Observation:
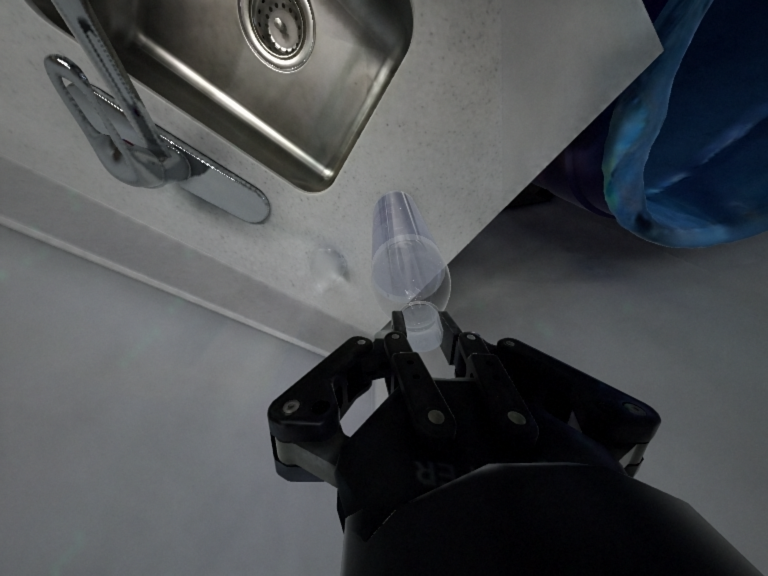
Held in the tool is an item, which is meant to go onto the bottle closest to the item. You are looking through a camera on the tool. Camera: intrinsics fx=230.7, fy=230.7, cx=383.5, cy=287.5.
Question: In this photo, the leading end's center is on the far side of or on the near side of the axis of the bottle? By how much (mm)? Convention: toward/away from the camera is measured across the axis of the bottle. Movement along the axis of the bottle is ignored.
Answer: 1.7 mm to the near side
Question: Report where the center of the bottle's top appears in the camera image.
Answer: (418, 320)
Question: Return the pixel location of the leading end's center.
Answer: (418, 320)
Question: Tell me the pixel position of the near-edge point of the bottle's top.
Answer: (414, 303)
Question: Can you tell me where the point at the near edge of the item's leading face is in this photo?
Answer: (415, 305)
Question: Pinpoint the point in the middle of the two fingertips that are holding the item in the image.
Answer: (418, 321)
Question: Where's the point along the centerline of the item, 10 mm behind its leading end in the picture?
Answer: (420, 330)
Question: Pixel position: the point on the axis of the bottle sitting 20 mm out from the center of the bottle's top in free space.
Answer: (423, 340)
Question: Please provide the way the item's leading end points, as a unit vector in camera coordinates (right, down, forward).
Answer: [-0.01, -0.59, 0.81]
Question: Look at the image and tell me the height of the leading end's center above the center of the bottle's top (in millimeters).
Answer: 1.9
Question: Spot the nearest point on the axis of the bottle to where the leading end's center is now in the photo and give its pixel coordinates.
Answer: (418, 321)
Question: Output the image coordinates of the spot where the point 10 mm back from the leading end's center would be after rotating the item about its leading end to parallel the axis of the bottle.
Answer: (421, 330)
